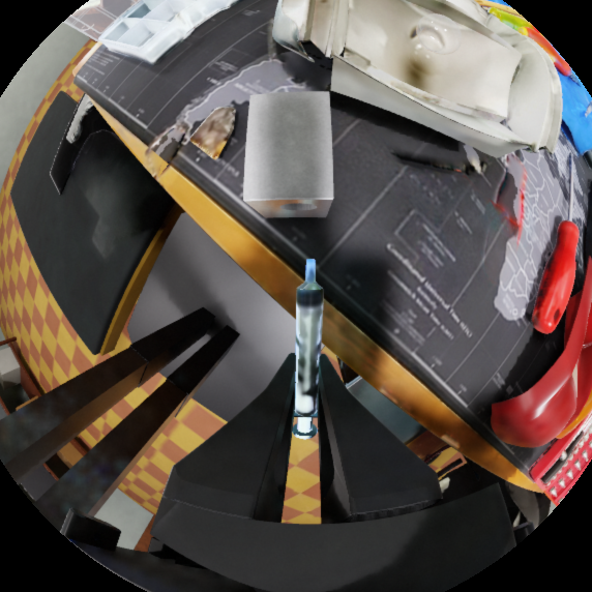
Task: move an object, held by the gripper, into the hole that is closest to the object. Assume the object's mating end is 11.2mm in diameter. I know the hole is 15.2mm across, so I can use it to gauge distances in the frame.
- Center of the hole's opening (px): [298, 207]
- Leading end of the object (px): [310, 258]
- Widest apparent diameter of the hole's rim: 37 px
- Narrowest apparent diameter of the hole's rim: 7 px
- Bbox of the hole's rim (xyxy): [279, 203, 317, 210]
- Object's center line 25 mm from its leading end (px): [309, 318]
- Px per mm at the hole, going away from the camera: 0.5
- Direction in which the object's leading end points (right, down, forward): [0.02, -0.99, -0.10]
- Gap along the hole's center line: 21 mm
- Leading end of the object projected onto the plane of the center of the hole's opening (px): [311, 207]
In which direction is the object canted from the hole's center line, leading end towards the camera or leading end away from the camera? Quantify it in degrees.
0.1° towards
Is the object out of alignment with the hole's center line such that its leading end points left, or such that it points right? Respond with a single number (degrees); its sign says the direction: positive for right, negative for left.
0.7
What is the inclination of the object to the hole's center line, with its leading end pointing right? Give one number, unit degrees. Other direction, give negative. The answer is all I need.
0.7
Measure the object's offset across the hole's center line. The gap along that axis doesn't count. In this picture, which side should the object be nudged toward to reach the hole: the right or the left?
It should be nudged toward the left.
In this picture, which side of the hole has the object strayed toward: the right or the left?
It has strayed toward the right.
